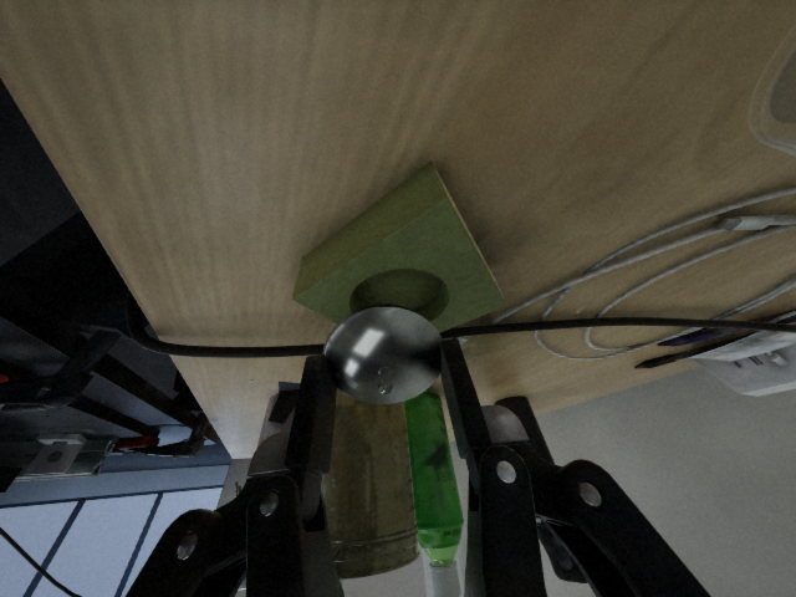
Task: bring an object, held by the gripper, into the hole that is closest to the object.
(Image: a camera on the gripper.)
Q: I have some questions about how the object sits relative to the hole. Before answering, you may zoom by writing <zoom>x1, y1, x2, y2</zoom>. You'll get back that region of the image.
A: <zoom>250, 190, 510, 450</zoom>
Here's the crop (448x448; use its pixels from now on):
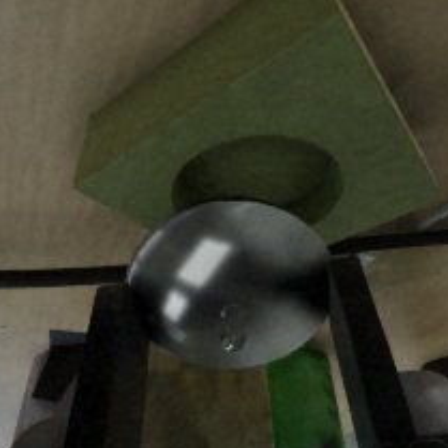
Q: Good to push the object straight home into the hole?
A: Not yet. Tilt the object's tail end 26° away from the camera, pivoting on its leading end. Shift the object 9 mm right and 7 mm away from the camera. Then slide it straight in.
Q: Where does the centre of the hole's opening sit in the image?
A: (258, 197)
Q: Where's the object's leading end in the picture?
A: (232, 274)
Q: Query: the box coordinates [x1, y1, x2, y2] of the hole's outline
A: [170, 135, 343, 242]
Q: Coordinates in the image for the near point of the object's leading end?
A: (223, 194)
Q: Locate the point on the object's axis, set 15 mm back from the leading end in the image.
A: (232, 315)
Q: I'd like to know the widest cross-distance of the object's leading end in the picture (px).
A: 178
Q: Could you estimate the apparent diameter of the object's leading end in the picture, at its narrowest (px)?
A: 144
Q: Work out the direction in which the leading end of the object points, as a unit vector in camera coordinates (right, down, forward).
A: [-0.06, -0.43, 0.90]
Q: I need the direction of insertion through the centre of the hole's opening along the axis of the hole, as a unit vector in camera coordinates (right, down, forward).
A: [-0.09, -0.78, 0.63]
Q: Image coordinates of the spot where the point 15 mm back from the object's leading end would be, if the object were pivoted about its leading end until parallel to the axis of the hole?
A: (235, 332)
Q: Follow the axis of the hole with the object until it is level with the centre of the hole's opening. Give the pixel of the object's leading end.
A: (226, 186)
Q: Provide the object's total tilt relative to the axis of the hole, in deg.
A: 26
